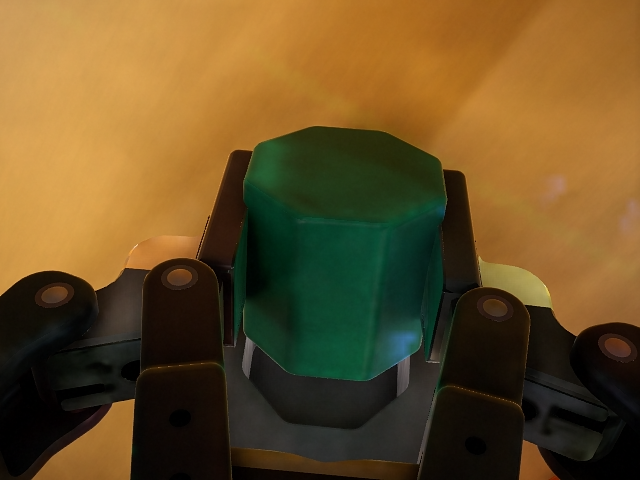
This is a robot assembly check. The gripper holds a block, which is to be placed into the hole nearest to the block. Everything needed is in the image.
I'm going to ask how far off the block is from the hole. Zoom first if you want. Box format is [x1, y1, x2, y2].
[110, 90, 500, 480]
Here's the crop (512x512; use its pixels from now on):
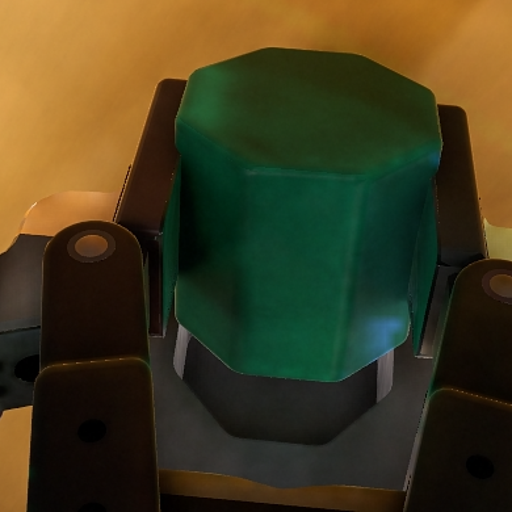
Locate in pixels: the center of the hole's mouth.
[286, 337]
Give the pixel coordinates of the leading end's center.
[292, 301]
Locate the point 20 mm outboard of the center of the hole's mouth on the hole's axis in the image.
[293, 284]
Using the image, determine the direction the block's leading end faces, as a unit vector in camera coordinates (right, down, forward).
[-0.06, 0.83, 0.56]
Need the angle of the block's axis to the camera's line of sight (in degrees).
50
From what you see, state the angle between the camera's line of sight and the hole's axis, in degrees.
25
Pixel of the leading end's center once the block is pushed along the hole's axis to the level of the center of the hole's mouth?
[288, 336]
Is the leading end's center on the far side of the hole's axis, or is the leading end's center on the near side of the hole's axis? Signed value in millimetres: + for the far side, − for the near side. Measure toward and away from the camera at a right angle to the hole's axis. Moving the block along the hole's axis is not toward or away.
0
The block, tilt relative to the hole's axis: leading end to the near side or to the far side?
near side
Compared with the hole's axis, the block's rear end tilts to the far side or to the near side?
far side
